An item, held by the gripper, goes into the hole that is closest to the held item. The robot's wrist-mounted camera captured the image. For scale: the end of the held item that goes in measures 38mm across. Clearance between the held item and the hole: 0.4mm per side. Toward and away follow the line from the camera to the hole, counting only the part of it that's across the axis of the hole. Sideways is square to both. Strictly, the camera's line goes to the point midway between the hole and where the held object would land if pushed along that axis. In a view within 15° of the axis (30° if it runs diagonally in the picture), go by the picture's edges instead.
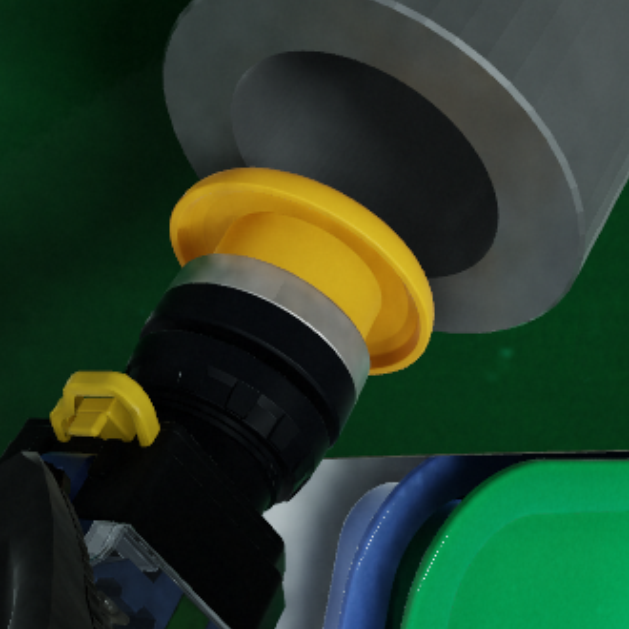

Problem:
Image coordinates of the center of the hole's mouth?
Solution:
(360, 169)
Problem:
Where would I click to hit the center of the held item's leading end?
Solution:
(312, 251)
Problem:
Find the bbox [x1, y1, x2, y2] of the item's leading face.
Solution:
[196, 159, 433, 336]
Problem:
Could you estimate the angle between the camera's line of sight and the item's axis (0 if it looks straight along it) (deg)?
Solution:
58
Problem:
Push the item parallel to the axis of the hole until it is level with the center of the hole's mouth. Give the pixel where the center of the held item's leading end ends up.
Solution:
(328, 228)
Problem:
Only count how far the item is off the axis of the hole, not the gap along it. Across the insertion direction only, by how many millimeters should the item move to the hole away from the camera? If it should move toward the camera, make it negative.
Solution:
-15.3 mm
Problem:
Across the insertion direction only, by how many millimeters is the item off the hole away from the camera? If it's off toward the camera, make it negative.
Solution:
+15.3 mm
